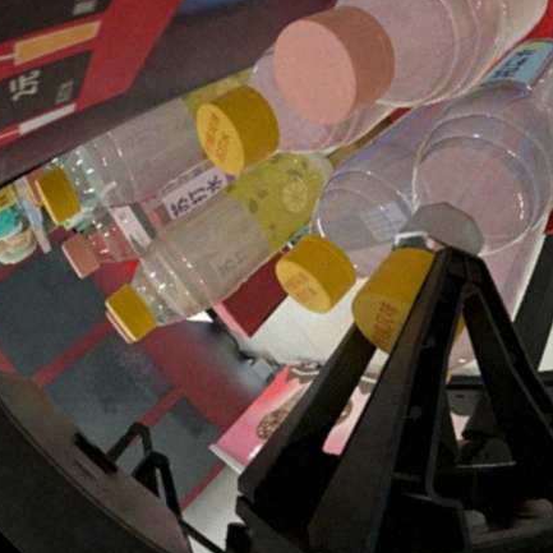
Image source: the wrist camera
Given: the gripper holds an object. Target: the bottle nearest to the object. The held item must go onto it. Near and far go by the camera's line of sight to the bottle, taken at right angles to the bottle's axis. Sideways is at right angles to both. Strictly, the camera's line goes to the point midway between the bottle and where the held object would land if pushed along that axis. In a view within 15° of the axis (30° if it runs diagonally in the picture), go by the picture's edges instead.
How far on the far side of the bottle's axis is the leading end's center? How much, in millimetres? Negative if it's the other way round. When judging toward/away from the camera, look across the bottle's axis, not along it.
3.4
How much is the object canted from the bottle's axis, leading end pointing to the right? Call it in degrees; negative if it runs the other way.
1
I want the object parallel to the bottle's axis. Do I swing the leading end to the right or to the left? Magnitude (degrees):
left, 1 deg
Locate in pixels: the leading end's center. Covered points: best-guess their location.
(427, 289)
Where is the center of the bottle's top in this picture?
(426, 264)
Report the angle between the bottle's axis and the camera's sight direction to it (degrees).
51 deg
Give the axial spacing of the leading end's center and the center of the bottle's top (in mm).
5.4 mm
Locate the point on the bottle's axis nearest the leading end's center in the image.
(418, 275)
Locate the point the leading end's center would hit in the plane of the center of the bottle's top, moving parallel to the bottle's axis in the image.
(434, 277)
